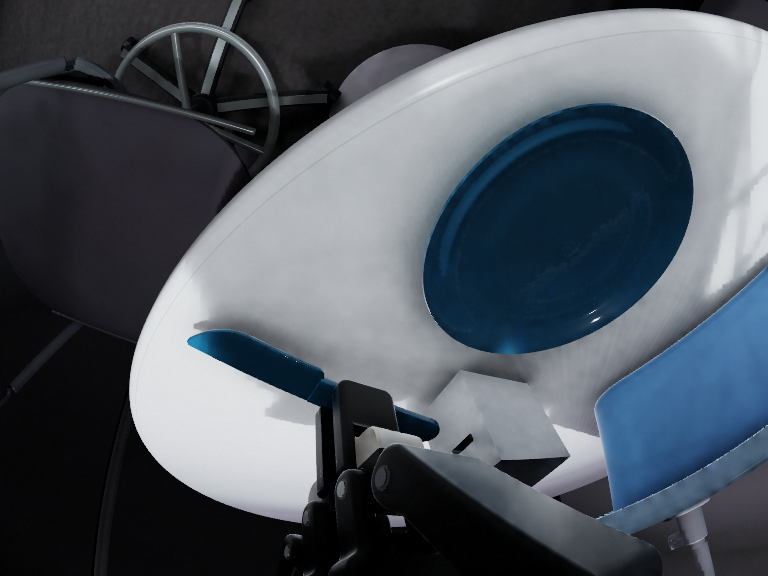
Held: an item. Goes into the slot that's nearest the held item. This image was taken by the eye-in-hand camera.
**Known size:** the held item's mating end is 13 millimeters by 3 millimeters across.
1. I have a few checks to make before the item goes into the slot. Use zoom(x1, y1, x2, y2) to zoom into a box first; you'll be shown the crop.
zoom(390, 400, 490, 500)
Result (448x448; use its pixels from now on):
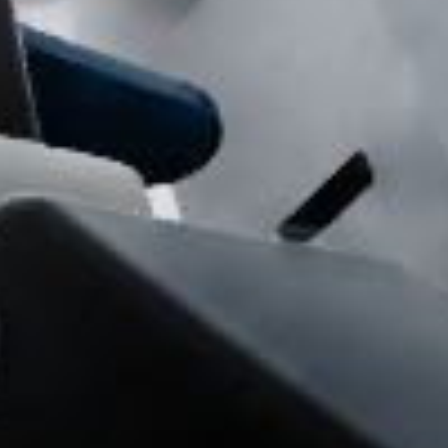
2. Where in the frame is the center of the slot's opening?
x=324, y=205
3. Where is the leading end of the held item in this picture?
x=207, y=153
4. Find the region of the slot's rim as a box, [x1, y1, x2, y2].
[276, 146, 376, 260]
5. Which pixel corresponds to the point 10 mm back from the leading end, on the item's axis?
x=120, y=125
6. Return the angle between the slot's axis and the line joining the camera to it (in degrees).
48
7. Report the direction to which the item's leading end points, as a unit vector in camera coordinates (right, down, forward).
[0.85, 0.45, 0.28]
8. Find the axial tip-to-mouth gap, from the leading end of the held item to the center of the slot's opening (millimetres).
9.8
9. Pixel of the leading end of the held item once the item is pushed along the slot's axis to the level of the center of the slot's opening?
x=287, y=160
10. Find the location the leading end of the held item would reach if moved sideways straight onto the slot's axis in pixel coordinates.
x=243, y=201
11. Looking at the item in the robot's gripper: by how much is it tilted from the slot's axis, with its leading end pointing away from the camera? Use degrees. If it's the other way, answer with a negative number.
-3
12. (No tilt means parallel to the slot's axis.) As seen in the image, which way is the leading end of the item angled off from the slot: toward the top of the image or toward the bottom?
bottom
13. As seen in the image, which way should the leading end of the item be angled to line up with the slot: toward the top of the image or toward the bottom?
top
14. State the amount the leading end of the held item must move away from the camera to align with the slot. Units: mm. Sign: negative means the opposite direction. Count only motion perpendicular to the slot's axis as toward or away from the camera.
-6.1
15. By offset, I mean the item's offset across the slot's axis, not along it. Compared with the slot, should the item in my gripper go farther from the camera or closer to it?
It should go closer to the camera.
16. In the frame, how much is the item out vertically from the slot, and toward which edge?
4.2 mm, toward the top edge
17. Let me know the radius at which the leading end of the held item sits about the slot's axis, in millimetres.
7.4
